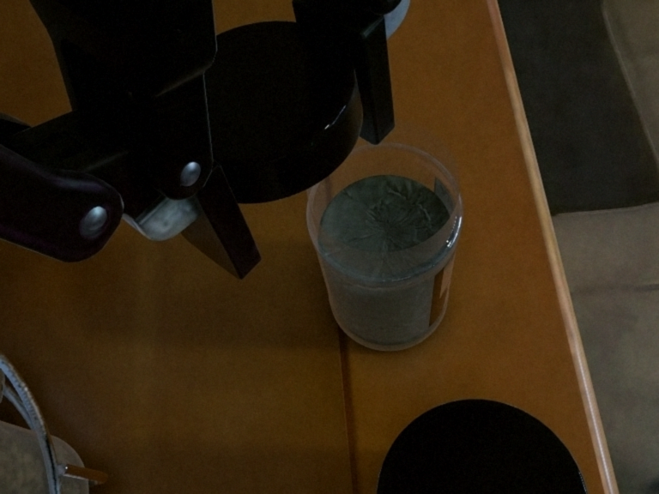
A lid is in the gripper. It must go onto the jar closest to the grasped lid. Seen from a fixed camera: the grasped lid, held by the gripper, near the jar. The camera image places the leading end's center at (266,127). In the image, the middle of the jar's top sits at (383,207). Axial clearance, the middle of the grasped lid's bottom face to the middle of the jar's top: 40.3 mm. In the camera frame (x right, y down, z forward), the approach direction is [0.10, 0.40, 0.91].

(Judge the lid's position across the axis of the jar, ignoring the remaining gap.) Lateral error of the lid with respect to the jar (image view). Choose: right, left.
Left
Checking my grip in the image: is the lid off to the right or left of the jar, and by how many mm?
Left, 25.1 mm
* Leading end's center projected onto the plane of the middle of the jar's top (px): (292,206)
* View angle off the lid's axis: 46.7 degrees
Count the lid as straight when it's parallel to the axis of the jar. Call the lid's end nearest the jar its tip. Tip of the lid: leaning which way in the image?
Right
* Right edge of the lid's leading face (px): (361,105)
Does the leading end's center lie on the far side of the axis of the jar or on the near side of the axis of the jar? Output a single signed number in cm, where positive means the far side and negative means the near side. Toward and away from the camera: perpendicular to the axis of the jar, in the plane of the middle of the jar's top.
0.55
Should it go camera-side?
Yes.
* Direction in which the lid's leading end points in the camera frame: [0.18, 0.56, 0.81]
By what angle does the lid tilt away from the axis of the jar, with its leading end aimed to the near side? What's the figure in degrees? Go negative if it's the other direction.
11.2
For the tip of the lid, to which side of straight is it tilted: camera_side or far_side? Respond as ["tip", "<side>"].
["tip", "camera_side"]
